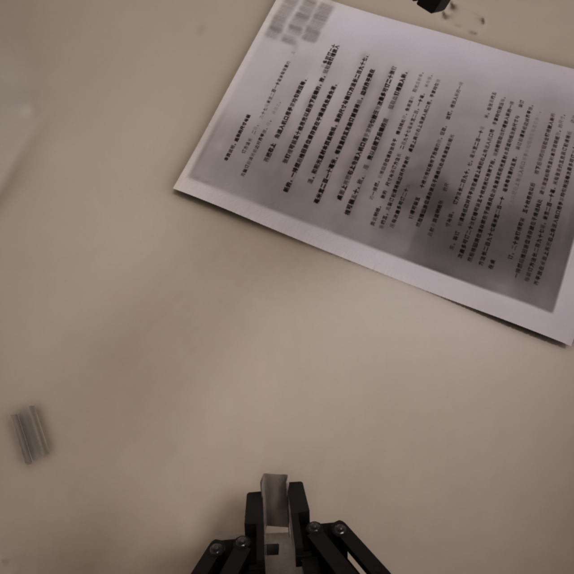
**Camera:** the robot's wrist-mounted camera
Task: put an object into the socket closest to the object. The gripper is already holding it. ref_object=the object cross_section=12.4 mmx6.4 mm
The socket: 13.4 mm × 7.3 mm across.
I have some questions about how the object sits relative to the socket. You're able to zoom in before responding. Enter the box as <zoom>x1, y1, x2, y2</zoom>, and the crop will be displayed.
<zoom>200, 430, 340, 570</zoom>
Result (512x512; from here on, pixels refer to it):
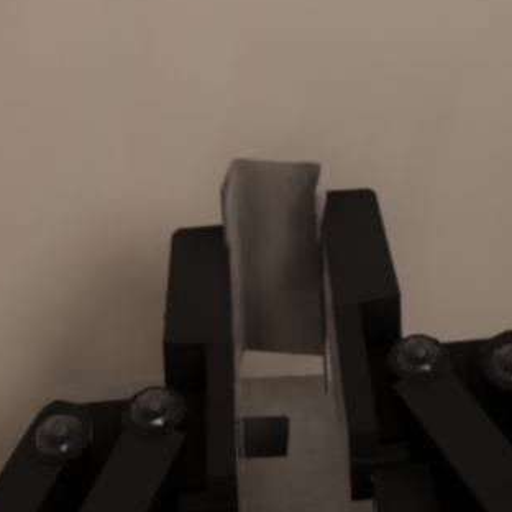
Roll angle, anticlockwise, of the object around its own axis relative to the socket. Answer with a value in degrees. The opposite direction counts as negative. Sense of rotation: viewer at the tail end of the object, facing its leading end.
-7
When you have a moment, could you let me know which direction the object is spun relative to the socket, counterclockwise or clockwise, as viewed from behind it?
Clockwise
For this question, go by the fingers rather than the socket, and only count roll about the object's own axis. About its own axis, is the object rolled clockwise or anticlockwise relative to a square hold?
clockwise
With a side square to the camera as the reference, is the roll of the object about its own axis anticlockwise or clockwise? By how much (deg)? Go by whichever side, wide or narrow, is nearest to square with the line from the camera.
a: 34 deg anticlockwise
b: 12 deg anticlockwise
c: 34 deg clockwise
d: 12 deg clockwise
d
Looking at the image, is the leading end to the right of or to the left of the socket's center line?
right
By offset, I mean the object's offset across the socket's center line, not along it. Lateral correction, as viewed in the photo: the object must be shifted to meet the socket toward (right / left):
Left
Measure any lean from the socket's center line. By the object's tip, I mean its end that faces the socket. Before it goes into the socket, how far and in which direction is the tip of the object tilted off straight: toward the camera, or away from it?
7° away from the camera
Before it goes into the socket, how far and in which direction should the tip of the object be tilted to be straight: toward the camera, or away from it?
7° toward the camera
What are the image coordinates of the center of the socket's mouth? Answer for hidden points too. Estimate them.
x=237, y=437
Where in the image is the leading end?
x=284, y=369
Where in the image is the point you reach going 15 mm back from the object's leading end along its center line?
x=278, y=265
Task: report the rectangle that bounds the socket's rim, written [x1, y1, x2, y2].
[182, 415, 290, 460]
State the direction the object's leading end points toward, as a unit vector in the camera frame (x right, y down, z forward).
[0.05, 0.99, 0.15]
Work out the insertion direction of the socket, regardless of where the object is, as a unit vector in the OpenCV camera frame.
[0.06, 1.00, 0.04]
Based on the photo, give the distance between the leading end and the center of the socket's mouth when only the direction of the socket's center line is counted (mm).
8 mm
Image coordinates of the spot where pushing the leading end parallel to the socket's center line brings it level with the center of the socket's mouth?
x=288, y=430
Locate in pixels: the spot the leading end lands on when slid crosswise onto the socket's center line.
x=233, y=376
